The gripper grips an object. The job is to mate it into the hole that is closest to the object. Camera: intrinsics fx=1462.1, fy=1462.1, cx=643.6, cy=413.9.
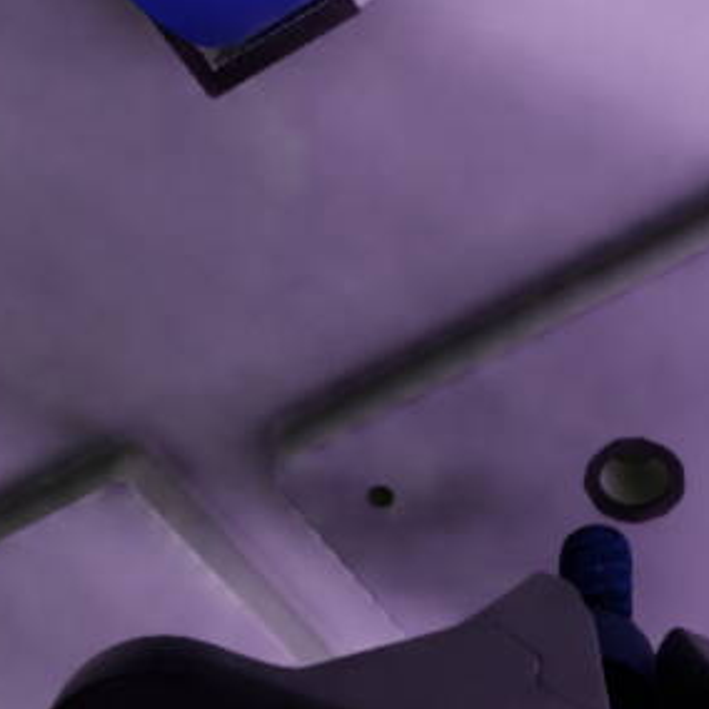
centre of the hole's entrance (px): [635, 481]
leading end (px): [596, 554]
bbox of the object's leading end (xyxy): [560, 523, 632, 585]
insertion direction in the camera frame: [-0.02, -0.55, 0.84]
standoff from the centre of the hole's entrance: 15 mm
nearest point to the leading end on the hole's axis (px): [636, 558]
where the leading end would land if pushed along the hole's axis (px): [597, 477]
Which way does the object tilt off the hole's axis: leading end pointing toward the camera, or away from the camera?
away
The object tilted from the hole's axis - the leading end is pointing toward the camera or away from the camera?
away
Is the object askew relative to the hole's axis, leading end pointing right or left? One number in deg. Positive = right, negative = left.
0
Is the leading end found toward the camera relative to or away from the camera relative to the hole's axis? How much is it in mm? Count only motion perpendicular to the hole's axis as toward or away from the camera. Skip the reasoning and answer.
toward, 1 mm
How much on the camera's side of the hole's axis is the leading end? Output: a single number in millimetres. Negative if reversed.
1
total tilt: 6°
